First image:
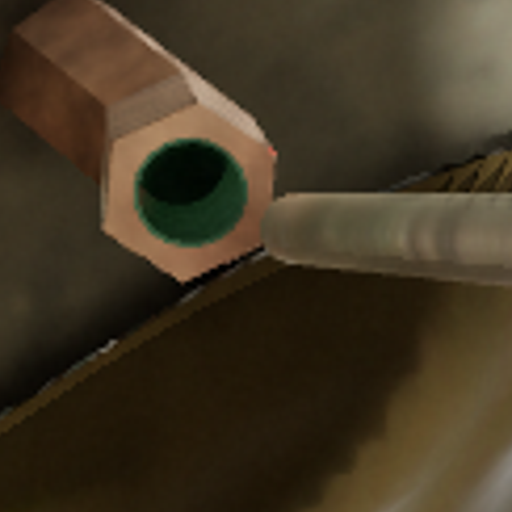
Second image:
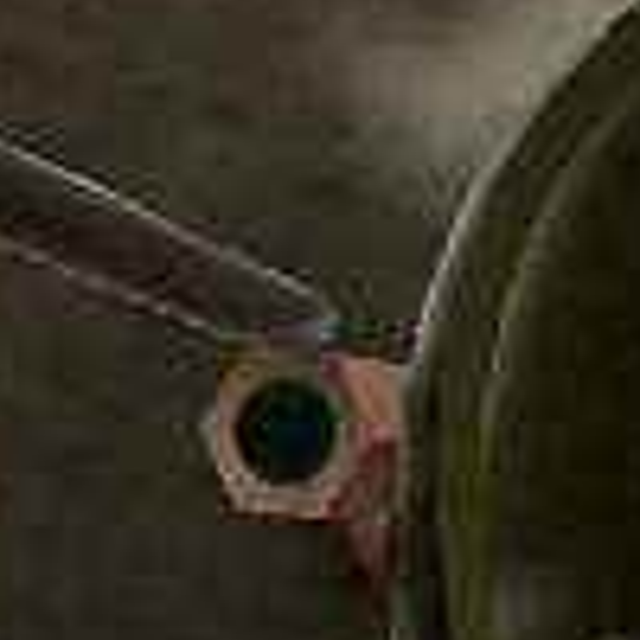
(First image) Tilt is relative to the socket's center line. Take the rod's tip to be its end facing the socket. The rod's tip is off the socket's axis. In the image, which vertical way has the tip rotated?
Down
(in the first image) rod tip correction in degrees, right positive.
9
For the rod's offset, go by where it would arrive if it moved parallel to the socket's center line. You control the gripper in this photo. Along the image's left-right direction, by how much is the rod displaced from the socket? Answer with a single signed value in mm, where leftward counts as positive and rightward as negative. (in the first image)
-8.5 mm
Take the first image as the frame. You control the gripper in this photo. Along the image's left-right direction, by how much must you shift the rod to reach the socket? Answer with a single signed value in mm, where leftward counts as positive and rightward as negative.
+8.5 mm
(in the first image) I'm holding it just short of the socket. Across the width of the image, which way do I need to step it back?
To the left.
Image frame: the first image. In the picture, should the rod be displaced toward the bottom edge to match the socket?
No
